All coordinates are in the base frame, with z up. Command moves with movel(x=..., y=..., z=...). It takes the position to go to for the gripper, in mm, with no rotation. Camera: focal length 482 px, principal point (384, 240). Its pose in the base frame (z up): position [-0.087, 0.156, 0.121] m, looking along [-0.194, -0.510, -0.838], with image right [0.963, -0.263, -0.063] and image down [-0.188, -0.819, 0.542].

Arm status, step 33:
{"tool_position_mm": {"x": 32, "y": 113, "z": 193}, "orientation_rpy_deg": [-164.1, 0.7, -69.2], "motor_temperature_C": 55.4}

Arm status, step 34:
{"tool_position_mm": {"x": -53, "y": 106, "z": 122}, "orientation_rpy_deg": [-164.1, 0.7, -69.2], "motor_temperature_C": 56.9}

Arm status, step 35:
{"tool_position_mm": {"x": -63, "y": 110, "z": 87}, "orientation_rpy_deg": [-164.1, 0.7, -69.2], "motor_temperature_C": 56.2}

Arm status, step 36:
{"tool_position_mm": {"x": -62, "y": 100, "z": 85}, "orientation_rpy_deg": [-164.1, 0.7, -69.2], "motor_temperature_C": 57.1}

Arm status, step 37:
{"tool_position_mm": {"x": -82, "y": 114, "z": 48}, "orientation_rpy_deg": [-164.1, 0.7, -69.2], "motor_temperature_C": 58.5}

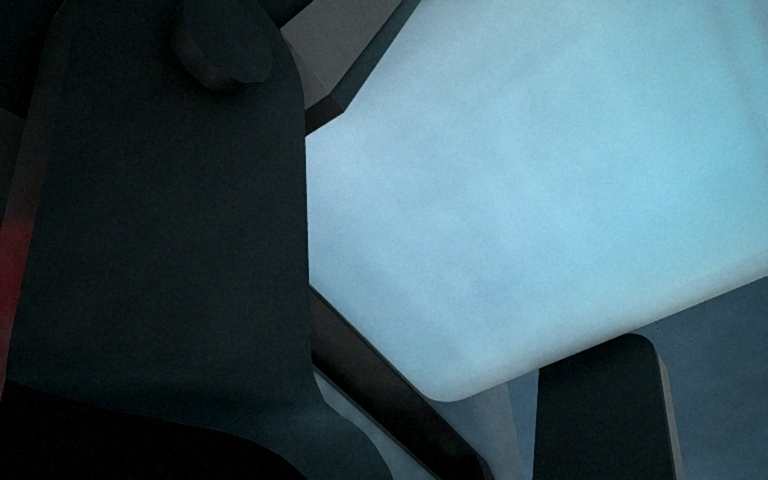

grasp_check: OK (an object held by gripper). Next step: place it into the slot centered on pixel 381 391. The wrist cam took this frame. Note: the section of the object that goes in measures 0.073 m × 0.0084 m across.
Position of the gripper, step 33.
{"x": 32, "y": 113, "z": 193}
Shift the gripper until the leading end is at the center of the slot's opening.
movel(x=-76, y=99, z=57)
